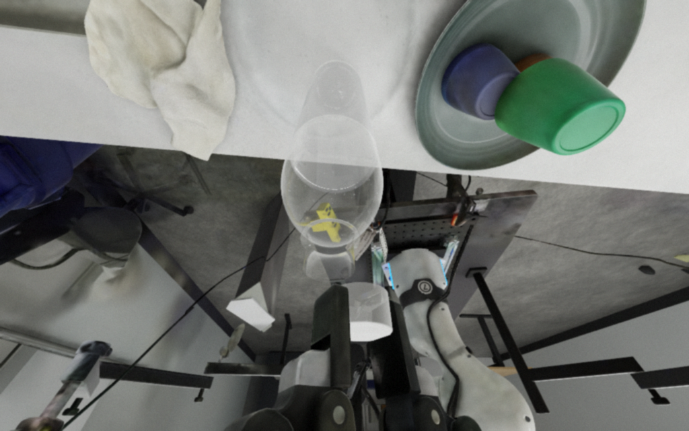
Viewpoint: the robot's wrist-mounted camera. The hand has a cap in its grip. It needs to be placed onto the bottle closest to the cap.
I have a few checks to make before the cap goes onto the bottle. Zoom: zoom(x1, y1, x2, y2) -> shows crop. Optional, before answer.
zoom(240, 170, 440, 370)
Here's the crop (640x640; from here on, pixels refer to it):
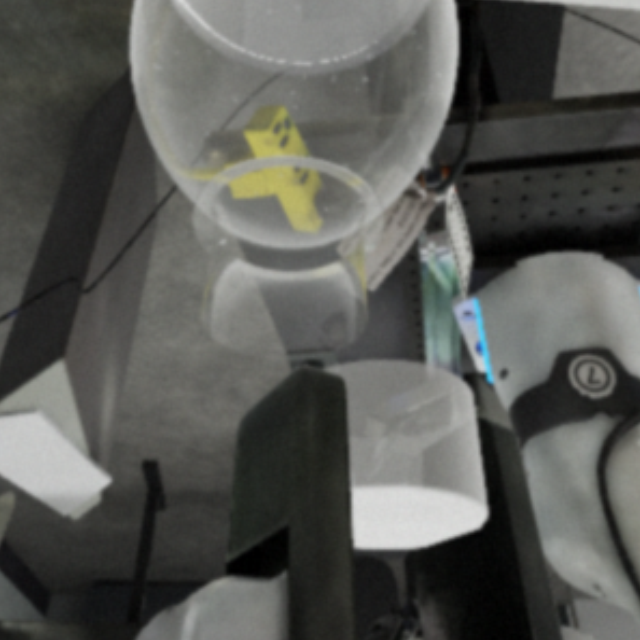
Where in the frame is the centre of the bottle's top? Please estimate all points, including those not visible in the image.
[288, 229]
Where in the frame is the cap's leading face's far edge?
[378, 438]
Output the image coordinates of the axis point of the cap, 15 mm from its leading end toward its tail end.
[385, 501]
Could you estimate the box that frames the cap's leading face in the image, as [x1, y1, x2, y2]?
[291, 359, 472, 438]
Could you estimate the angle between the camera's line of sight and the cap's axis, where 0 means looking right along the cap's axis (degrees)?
66°
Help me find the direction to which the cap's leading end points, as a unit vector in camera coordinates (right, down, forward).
[0.02, -0.72, 0.70]
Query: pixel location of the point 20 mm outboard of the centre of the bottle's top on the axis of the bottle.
[284, 335]
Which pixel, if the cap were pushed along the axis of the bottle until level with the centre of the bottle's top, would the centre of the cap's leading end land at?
[373, 275]
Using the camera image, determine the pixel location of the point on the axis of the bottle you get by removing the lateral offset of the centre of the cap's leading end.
[283, 362]
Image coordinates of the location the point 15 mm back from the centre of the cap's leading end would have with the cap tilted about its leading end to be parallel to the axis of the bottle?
[387, 502]
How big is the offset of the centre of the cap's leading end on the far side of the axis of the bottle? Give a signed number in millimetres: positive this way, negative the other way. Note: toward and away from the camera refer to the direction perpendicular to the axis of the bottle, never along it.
15
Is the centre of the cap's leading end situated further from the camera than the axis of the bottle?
Yes
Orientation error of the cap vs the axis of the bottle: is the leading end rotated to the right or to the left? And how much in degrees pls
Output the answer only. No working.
Right, 2°
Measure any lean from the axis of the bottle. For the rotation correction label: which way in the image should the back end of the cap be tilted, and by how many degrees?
Right, 2°
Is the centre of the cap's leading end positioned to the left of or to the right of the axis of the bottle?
Right
